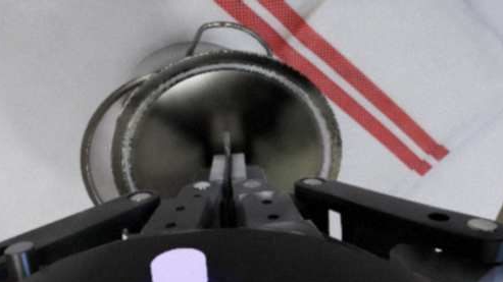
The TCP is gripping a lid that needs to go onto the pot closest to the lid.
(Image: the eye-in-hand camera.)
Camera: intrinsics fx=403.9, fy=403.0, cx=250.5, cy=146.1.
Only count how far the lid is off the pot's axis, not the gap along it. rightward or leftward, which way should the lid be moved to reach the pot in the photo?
leftward
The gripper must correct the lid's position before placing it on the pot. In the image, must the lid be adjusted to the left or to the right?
To the left
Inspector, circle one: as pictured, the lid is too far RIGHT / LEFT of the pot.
Right
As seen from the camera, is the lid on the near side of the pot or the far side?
near
